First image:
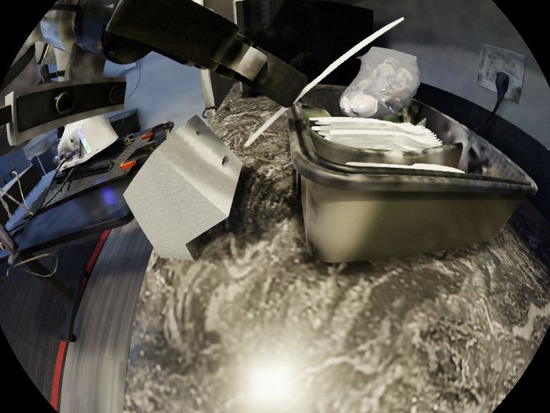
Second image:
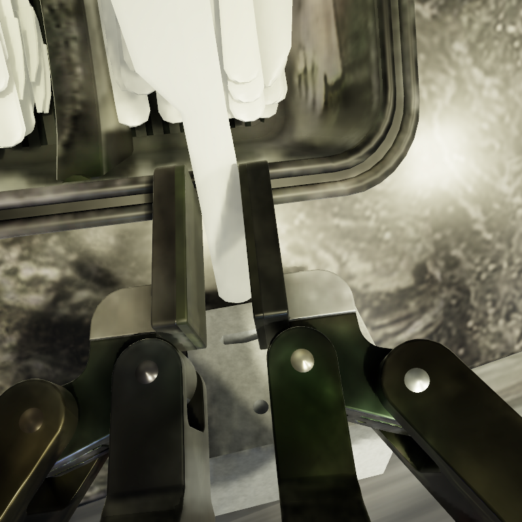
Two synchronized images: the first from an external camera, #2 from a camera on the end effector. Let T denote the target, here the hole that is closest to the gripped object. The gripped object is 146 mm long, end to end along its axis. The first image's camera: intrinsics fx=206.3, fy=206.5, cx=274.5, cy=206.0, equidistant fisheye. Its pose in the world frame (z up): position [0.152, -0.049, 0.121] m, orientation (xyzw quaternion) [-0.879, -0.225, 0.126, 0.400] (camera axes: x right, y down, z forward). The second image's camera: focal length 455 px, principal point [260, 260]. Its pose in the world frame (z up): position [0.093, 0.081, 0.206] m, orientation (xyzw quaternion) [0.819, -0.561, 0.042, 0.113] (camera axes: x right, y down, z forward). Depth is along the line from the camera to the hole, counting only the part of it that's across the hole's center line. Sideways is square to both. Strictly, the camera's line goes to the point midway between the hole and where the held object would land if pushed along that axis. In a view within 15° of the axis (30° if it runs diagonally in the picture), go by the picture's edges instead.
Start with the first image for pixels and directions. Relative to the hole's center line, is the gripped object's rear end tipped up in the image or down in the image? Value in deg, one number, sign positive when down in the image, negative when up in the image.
-8

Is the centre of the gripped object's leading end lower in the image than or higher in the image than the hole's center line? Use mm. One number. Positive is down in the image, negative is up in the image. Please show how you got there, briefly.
Leading end at [245, 145], hole at [225, 161]
Gap along the axis ≈ 19.0 mm
Pushed straight in, it lands at [225, 161]
Its miss has a component of 0.0 px down in the image
Scale that way ≈ 1.41 px/mm
Offset = 0.0 / 1.41 = 0.0 mm
So: 0.0

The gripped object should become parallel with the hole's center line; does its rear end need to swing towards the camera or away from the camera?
Towards

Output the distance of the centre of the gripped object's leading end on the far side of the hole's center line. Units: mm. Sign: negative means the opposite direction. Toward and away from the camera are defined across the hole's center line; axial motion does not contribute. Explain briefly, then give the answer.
The first image: leading end at [245, 145], hole at [225, 161]
The second image: leading end at [242, 300], hole at [242, 337]
Let g be the gap along the axis, d the offset away from the first image's camera, and s the offset downward in the first image
s ≈ 0.0 mm
In the first image it looks 16.7 mm out along the axis: 0.89 g + 0.46 d = 16.7
In the second image it looks 0.4 mm across the axis (right is positive): -1.0 d + 0.08 s = 0.4
Solving: g = 19.0 mm, d = -0.4 mm
So: -0.4

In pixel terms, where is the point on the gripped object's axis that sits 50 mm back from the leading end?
[301, 92]

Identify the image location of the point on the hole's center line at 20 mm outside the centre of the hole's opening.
[246, 144]

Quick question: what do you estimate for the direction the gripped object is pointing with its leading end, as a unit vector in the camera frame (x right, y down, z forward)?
[-0.72, 0.61, 0.34]

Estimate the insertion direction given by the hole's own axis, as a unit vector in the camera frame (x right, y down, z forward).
[-0.80, 0.46, 0.39]

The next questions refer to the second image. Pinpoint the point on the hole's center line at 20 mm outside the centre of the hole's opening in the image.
[241, 298]

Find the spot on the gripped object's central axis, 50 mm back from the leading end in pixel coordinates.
[213, 180]

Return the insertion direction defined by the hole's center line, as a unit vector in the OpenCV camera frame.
[0.00, 0.73, 0.69]

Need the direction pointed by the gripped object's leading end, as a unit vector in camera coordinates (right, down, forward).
[0.10, 0.62, 0.78]

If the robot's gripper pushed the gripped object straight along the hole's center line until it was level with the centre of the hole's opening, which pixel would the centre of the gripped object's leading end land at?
[244, 337]
